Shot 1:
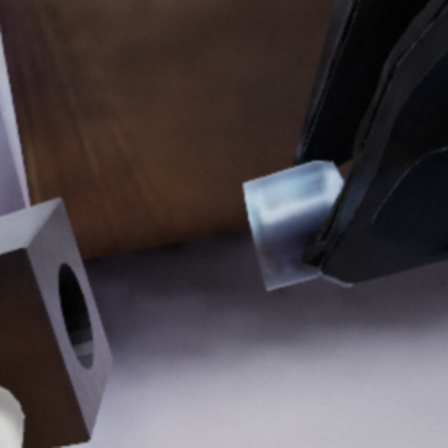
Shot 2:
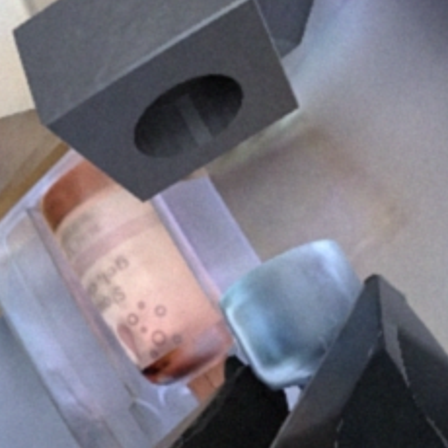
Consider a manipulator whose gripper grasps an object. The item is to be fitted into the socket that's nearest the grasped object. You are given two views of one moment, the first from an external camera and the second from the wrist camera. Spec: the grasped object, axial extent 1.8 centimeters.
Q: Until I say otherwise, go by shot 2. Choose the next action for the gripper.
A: Shift the object 4.7 mm farther from the camera. Then push it straight in.
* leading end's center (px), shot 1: [255, 237]
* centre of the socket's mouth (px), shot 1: [76, 316]
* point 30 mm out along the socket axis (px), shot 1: [258, 267]
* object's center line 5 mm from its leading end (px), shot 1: [289, 227]
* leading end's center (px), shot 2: [278, 276]
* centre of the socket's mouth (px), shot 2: [189, 118]
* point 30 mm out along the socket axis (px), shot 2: [280, 282]
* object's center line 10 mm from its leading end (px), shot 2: [316, 343]
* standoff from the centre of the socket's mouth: 30.5 mm
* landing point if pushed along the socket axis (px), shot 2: [182, 102]
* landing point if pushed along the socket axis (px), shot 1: [69, 290]
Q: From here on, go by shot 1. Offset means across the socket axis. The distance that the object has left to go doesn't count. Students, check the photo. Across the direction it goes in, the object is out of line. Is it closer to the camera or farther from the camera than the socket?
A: Closer
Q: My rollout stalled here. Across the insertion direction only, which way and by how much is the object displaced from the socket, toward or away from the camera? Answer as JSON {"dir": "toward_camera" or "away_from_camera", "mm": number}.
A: {"dir": "toward_camera", "mm": 0.7}
